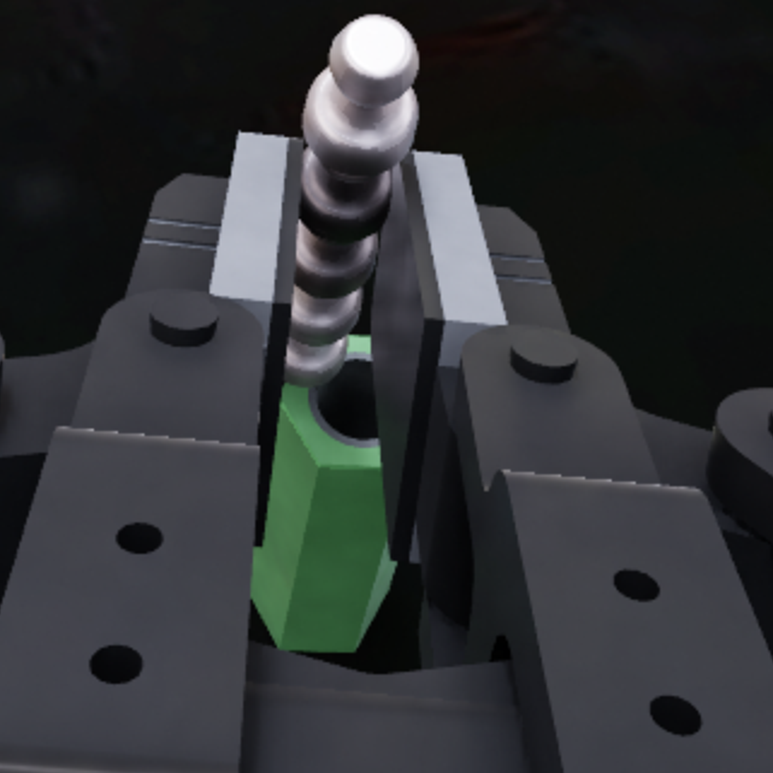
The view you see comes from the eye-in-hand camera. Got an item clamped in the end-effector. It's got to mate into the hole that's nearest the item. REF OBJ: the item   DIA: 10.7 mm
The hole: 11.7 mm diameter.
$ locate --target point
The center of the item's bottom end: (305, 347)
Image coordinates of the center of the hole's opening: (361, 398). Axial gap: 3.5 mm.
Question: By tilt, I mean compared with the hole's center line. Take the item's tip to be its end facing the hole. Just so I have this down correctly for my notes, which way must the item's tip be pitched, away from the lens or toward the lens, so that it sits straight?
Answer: Toward

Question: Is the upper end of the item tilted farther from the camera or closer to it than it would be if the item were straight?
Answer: closer

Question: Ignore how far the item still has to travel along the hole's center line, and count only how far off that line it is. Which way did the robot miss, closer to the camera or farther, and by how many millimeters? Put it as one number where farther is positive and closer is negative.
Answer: +3.3 mm

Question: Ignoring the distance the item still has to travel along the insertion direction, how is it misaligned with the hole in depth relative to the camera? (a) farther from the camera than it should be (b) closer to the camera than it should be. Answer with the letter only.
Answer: a

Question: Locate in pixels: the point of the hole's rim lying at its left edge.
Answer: (316, 388)

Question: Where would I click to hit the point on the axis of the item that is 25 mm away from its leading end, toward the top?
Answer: (322, 275)

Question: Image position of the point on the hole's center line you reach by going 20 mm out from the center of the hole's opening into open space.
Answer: (382, 306)

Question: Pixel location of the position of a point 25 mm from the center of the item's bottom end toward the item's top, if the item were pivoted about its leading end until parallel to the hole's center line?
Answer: (328, 226)

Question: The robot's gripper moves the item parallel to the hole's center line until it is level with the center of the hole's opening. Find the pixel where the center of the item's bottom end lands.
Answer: (302, 362)
